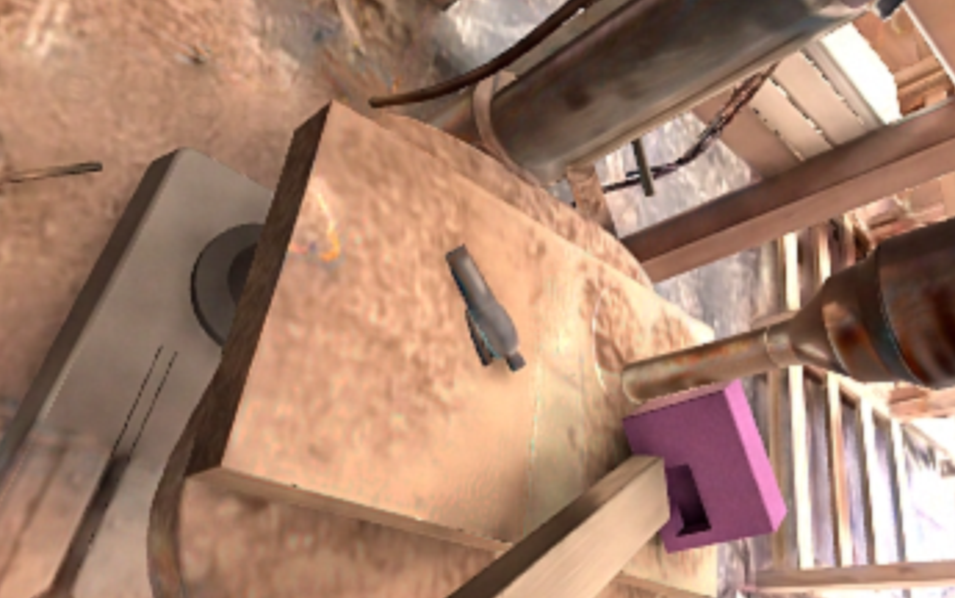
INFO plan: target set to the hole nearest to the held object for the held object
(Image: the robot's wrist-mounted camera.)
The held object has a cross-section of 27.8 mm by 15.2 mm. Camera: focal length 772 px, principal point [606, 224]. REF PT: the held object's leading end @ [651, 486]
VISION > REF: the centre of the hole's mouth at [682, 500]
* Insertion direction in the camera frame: [0.42, -0.03, 0.91]
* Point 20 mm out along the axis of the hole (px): [667, 516]
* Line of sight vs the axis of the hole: 28 degrees
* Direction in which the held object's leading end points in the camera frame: [0.43, -0.04, 0.90]
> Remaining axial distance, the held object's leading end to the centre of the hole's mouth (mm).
Unclear from this far: about 0 to 30 mm. A closer look would settle it.
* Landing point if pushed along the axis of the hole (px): [658, 479]
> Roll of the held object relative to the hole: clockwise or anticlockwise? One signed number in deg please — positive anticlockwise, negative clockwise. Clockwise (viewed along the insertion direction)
-13
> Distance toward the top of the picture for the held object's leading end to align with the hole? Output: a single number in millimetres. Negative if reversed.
-7.8
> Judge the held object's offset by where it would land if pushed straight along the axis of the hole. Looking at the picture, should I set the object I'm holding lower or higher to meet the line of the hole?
lower
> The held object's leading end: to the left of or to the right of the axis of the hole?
Left
